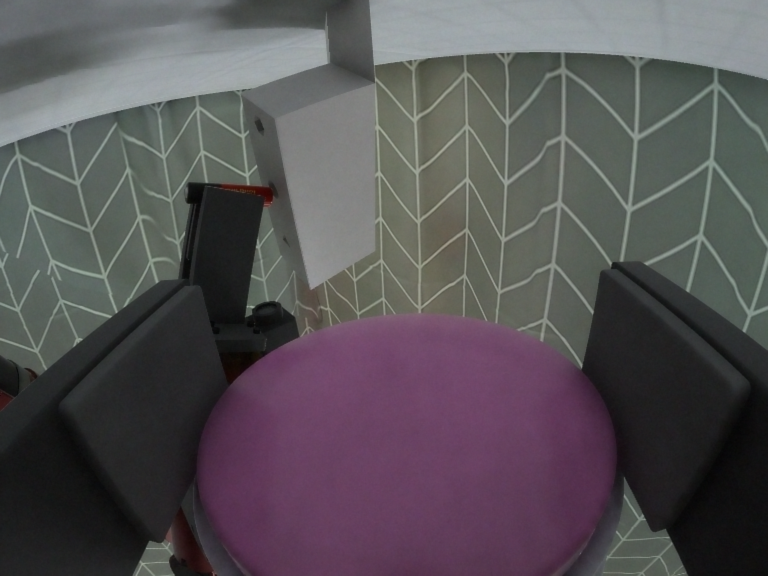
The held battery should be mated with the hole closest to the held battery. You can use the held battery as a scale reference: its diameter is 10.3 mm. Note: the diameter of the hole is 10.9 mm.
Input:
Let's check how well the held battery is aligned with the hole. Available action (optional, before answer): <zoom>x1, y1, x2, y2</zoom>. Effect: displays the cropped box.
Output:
<zoom>220, 150, 320, 250</zoom>
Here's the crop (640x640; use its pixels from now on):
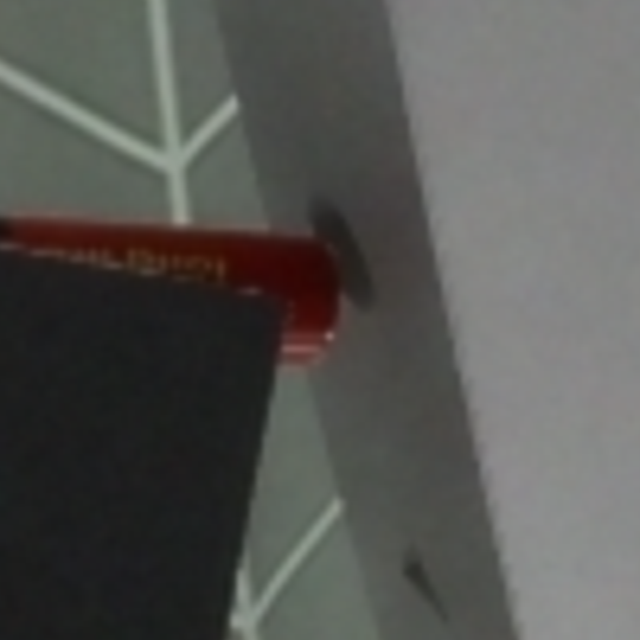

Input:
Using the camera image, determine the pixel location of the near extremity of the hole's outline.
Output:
x=357, y=244

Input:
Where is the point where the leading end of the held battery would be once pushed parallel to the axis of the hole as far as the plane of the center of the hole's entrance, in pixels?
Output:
x=352, y=285

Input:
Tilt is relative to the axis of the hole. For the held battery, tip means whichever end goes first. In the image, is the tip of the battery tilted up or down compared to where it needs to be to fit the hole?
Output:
down

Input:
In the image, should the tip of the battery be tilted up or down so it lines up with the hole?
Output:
up

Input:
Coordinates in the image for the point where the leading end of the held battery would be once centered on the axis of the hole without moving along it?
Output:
x=309, y=269

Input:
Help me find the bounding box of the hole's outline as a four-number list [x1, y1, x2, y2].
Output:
[308, 191, 374, 314]

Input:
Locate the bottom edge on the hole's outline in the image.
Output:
x=370, y=314

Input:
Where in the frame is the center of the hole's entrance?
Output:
x=341, y=253

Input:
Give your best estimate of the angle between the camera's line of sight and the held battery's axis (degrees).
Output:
66°

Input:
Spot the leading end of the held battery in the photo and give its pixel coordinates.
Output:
x=321, y=301

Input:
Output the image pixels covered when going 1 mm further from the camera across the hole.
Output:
3.4

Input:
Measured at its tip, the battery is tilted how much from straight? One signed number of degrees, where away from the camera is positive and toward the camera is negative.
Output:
+13°

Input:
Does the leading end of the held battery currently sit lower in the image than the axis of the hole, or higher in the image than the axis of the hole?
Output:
lower

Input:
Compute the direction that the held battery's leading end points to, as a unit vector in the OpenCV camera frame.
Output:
[0.75, -0.05, 0.65]

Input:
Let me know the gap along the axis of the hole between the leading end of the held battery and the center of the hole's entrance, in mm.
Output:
2.9 mm
